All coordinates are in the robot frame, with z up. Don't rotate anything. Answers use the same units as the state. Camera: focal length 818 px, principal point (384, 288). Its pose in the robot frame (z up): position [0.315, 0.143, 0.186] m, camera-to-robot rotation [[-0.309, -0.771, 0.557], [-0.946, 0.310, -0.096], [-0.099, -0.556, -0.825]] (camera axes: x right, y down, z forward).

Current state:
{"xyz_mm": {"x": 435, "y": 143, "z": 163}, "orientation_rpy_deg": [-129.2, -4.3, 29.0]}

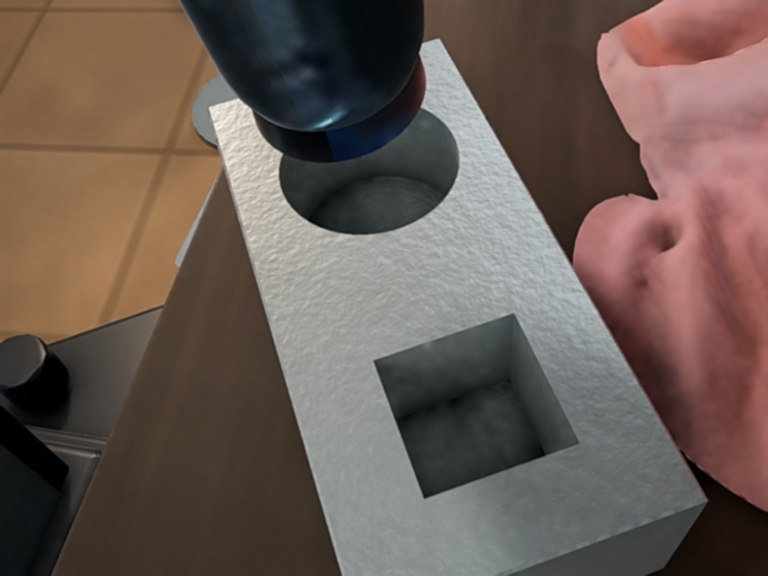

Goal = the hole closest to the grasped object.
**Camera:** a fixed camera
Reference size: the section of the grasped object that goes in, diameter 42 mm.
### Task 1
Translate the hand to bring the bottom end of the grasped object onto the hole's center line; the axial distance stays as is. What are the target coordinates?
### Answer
{"x": 436, "y": 139, "z": 163}
